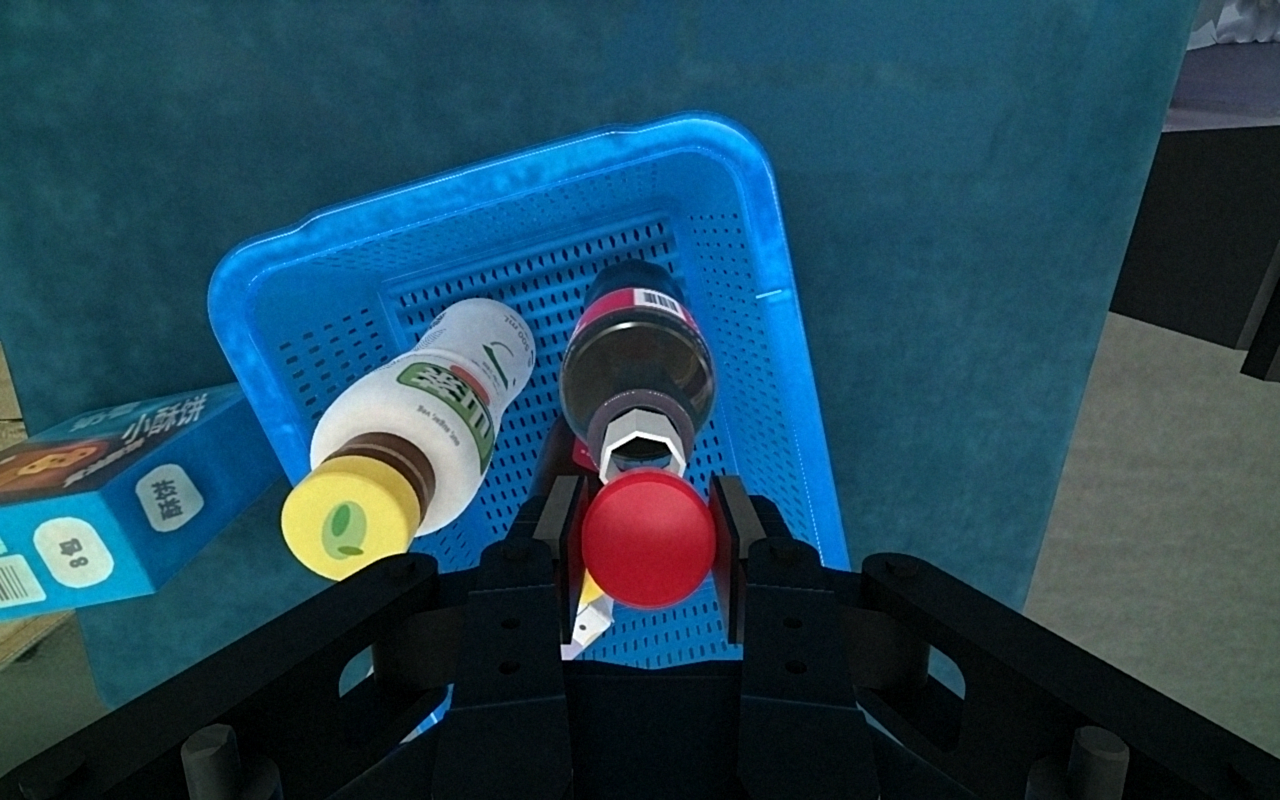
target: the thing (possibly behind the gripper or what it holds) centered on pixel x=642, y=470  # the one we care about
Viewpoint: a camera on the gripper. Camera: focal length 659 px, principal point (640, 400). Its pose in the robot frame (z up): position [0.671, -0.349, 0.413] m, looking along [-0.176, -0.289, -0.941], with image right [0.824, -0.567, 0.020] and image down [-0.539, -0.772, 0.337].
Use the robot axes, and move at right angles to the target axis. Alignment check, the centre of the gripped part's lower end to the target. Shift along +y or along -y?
+y
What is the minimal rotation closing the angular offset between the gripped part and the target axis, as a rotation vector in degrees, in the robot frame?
[19, -11, 0]
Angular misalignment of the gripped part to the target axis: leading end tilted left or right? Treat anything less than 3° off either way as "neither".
neither
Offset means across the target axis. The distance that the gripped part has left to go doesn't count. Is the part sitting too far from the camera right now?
Yes
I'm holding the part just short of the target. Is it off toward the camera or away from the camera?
It's off away from the camera.
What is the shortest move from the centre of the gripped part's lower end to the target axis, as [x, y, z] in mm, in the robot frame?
[1.0, 2.6, 0.0]
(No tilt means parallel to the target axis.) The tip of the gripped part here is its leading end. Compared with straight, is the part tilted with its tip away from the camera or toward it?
It's tilted with its tip away from the camera.
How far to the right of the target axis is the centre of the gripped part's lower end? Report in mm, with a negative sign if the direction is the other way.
0.5
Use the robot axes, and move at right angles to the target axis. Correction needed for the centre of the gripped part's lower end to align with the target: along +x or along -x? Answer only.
+x
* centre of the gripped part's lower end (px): (647, 527)
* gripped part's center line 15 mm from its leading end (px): (648, 537)
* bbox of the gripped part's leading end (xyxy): [587, 467, 707, 588]
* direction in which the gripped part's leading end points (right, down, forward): [0.00, 0.04, 1.00]
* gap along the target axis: 26.7 mm
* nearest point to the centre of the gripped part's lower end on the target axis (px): (645, 518)
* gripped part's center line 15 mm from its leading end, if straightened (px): (649, 561)
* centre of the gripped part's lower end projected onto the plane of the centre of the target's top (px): (644, 479)
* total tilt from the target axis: 22°
